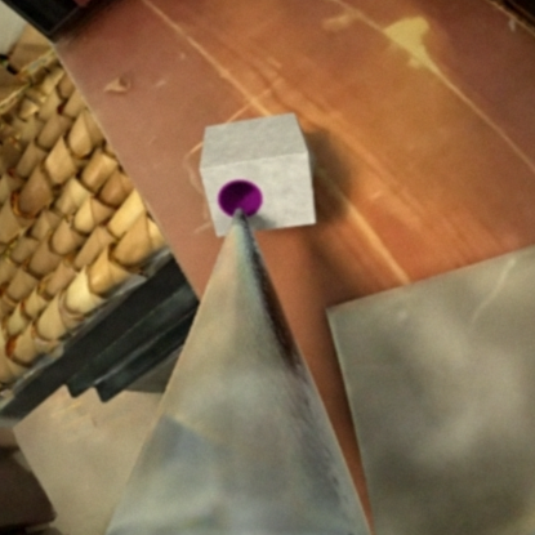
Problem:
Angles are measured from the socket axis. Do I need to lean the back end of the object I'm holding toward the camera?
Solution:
Yes.

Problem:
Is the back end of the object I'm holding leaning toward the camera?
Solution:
No.

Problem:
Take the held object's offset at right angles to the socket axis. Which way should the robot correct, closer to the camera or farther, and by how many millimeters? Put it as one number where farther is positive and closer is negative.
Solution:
-2.6 mm

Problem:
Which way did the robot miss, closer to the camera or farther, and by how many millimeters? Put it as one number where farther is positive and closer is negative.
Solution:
+2.6 mm
